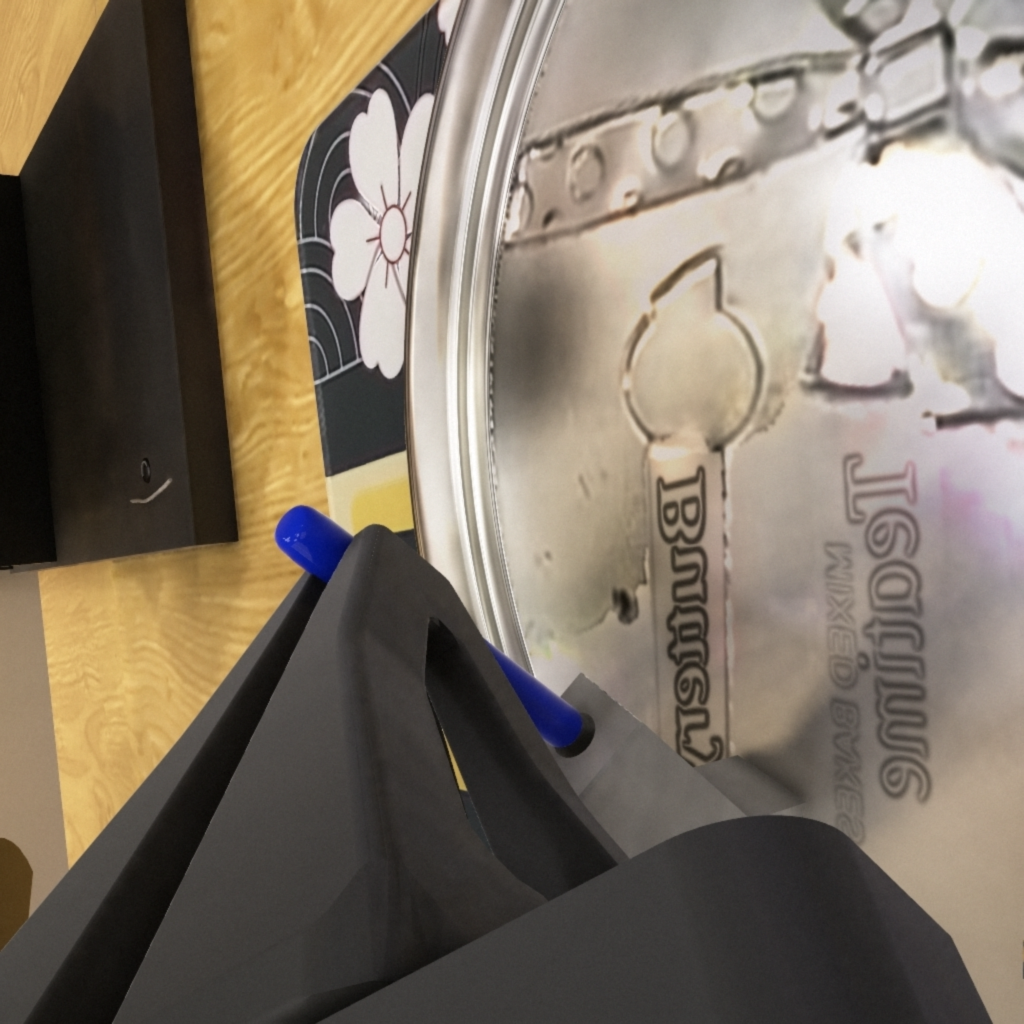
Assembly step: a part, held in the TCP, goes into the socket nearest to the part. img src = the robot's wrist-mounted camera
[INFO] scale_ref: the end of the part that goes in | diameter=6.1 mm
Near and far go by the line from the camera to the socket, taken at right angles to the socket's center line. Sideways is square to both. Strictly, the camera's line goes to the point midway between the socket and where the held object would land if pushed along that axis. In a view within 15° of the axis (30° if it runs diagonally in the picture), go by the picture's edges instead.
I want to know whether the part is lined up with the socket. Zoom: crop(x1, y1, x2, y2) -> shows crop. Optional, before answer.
crop(470, 660, 600, 790)
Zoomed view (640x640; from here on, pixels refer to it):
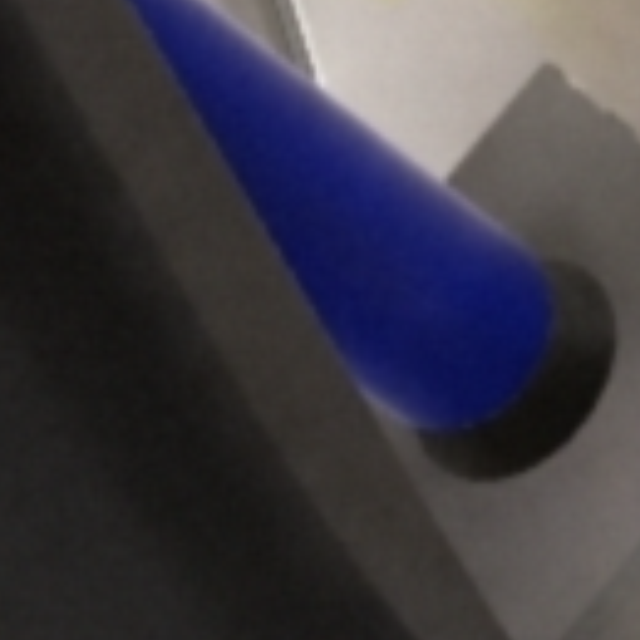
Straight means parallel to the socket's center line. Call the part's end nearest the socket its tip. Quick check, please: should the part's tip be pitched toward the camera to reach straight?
Yes
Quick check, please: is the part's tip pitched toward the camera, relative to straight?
No
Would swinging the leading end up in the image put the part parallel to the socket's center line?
No
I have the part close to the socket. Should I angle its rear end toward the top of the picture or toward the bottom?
Top
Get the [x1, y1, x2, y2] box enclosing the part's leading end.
[383, 239, 559, 437]
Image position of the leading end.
(470, 337)
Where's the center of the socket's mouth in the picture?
(513, 369)
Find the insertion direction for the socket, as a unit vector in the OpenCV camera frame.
[0.58, 0.57, 0.57]
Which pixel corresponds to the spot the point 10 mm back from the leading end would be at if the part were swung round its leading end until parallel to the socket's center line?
(271, 173)
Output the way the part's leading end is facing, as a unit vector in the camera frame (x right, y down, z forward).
[0.58, 0.53, 0.62]
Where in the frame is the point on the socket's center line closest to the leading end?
(478, 340)
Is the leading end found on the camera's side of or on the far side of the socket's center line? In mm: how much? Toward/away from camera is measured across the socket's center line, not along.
Far side, 0.3 mm
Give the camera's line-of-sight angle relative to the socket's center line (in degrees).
45°
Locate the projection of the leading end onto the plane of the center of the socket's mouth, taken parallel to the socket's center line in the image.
(505, 366)
